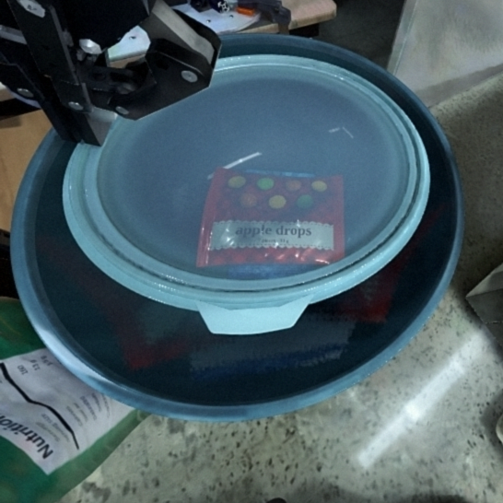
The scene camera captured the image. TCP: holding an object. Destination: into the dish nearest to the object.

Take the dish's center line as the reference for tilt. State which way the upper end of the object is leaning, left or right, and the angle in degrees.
Right, 3 degrees
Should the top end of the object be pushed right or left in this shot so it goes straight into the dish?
Left.
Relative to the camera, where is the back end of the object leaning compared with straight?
Away from the camera
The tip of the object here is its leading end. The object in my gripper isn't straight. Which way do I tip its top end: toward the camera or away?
Toward the camera.
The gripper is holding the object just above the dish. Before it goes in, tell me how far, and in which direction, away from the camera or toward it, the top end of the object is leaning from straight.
11 degrees, away from the camera
